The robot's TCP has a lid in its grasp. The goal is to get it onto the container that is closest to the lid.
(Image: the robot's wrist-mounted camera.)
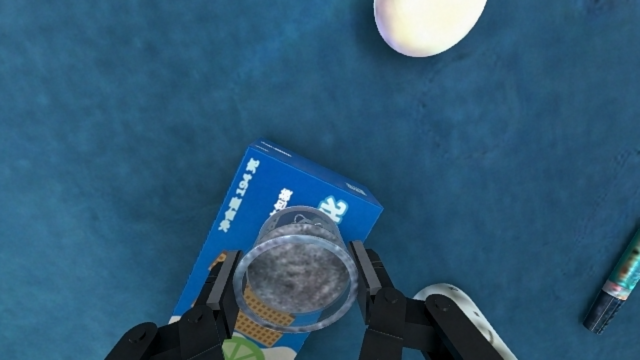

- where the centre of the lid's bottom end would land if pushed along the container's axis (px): (297, 264)
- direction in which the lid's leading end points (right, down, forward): [-0.07, -0.37, 0.92]
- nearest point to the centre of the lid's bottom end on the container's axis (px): (299, 286)

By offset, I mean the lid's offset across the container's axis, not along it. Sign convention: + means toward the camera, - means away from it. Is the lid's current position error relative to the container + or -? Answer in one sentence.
The error is +.
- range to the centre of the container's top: 15.4 cm
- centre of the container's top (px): (299, 270)

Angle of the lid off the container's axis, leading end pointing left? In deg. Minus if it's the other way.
0
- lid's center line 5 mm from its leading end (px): (297, 287)
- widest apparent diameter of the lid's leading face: 121 px
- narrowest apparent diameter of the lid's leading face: 94 px
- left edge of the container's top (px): (245, 271)
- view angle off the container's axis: 34°

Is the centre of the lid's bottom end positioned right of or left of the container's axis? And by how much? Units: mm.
left, 1 mm

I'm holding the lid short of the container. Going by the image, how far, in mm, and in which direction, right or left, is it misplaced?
1 mm, left
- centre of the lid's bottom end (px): (297, 279)

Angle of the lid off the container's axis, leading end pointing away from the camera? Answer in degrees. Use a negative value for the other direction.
-7

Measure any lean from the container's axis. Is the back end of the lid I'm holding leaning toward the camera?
No.
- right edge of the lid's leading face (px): (356, 278)
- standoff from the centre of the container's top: 13 mm
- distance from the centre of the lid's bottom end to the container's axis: 4 mm
